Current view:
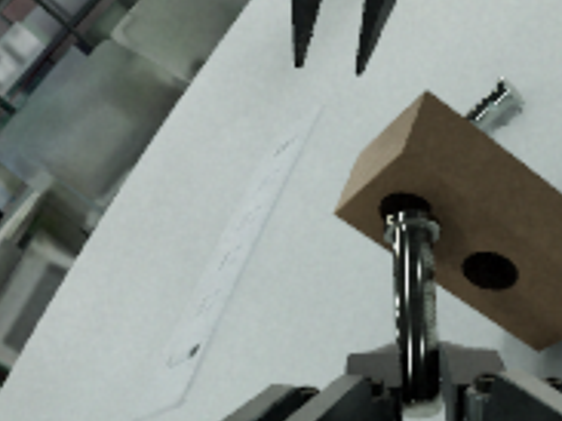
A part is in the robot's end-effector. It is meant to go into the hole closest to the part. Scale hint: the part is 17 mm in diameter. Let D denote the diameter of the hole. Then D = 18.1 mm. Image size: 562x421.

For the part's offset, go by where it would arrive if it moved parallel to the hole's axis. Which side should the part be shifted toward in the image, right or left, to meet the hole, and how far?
Left, 2.0 mm
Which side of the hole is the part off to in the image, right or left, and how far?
Right, 2.0 mm
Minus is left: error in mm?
2.0 mm
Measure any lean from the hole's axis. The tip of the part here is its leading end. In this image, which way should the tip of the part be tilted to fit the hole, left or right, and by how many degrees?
Right, 18 degrees
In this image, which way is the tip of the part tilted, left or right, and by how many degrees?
Left, 18 degrees
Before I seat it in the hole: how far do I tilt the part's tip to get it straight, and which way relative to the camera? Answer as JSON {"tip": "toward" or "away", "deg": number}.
{"tip": "away", "deg": 8}
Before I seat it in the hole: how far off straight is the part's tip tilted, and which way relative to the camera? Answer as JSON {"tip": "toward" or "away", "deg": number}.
{"tip": "toward", "deg": 8}
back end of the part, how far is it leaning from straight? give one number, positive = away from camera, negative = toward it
+8°
